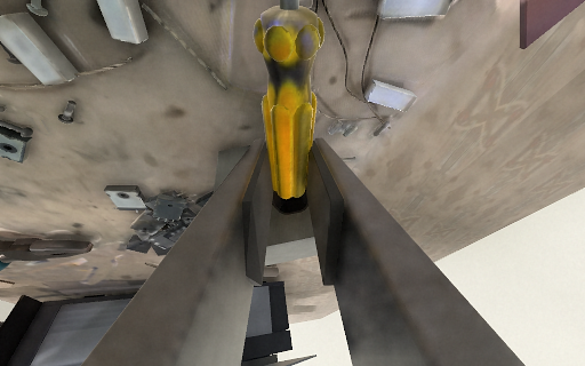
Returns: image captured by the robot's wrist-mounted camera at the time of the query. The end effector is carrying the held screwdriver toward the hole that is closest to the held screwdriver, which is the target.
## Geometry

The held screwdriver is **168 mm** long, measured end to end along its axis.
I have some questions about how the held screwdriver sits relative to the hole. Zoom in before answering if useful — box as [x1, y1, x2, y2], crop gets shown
[180, 0, 430, 250]
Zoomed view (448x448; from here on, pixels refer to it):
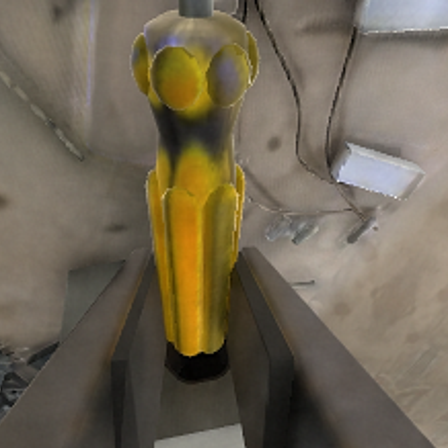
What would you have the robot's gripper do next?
Swing the held screwdriver's back end 6° to the left, pivoting on its leading end. Shift the held screwdriver 1.6 mm nearer to the camera. Then slide it straight in.
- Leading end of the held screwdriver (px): (196, 335)
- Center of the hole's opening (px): (198, 351)
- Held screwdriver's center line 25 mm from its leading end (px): (196, 270)
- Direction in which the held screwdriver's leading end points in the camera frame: [-0.01, 0.63, 0.77]
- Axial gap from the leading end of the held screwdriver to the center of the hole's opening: 5.8 mm
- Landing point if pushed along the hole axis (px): (198, 347)
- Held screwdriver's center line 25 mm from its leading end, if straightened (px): (184, 270)
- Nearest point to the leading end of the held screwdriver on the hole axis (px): (196, 340)
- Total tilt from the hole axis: 7°
